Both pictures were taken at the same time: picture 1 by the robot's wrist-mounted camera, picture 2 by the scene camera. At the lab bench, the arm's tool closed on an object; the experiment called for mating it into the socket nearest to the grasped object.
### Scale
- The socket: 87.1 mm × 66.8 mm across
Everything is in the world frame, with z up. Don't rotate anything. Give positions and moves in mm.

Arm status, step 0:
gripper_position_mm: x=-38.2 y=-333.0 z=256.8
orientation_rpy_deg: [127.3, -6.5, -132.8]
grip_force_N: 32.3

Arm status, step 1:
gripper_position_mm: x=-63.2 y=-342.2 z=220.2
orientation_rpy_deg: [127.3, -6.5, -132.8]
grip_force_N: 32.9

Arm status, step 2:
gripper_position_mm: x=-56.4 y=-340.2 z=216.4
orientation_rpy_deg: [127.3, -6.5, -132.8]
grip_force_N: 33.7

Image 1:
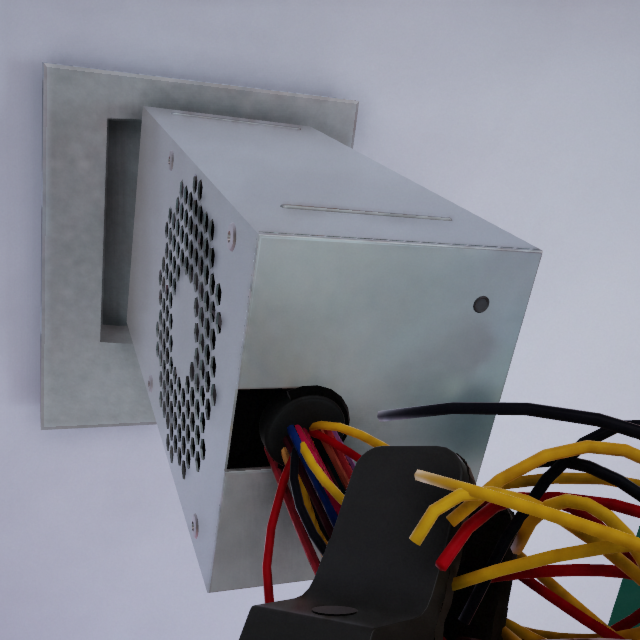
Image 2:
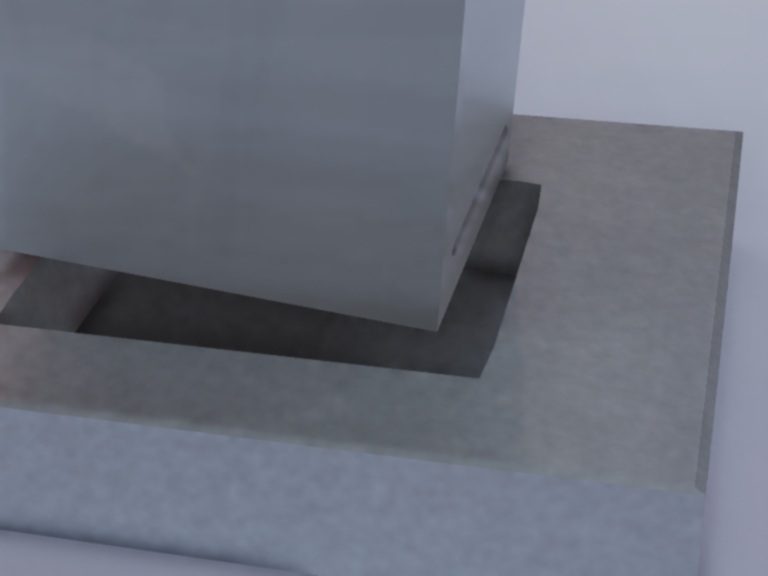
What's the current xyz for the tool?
x=-56.4 y=-340.2 z=216.4
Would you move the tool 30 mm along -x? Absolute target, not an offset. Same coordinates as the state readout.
x=-86.4 y=-340.2 z=216.4
